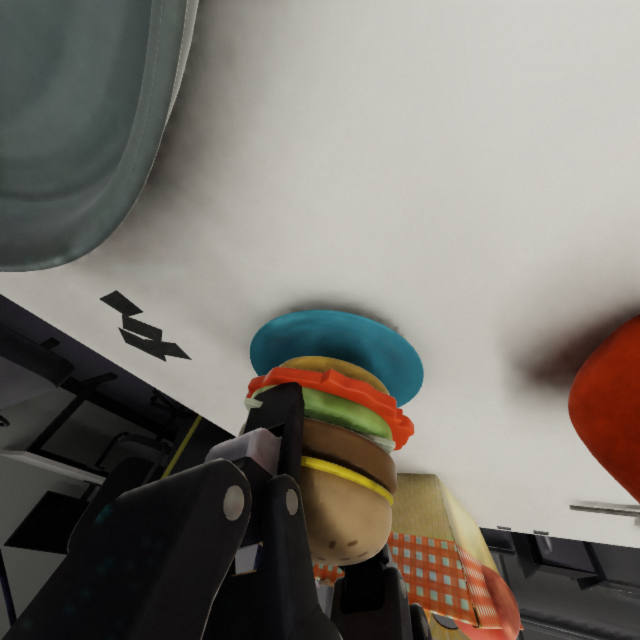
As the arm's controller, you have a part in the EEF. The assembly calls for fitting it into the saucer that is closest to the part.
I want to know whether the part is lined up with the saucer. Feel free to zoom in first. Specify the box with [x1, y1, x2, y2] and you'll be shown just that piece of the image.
[180, 270, 490, 580]
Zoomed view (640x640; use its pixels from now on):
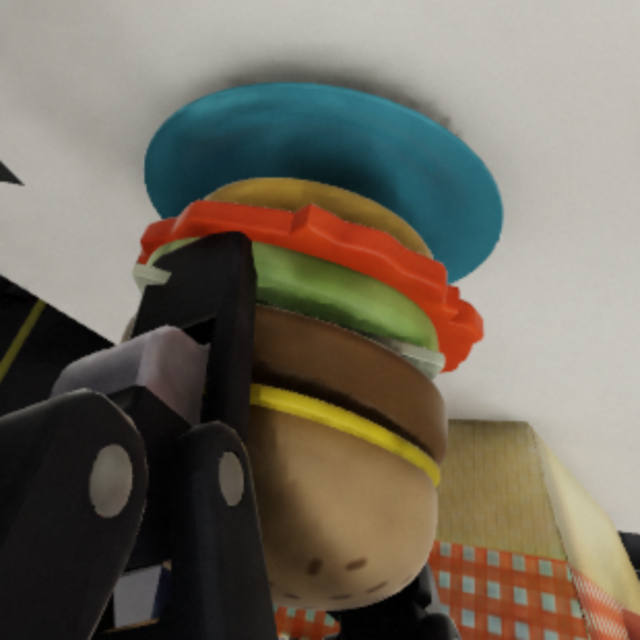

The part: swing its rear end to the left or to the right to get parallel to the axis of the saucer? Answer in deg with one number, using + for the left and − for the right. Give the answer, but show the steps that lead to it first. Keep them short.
Leading end at (310, 244)
50 mm back along its center line: (261, 481)
If it were straight, that would be at (269, 482)
The difference has a component of 7.6 px to the left
At about 5.36 px/mm, that's 7.6 / 5.36 = 1.4 mm
Its rear end leans asin(1.4 / 50) = 2° that way, so its leading end points to the right
So: -2

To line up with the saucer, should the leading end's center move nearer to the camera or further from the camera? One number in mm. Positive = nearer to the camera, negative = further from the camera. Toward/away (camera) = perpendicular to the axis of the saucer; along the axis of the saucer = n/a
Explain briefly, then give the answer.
Leading end at (310, 244), saucer at (315, 219)
Gap along the axis ≈ 10.9 mm
Pushed straight in, it lands at (316, 209)
Its miss has a component of 10.3 px nearer to the camera
Scale that way ≈ 2.0 px/mm
Offset = 10.3 / 2.0 = 5.2 mm
So: -5.2
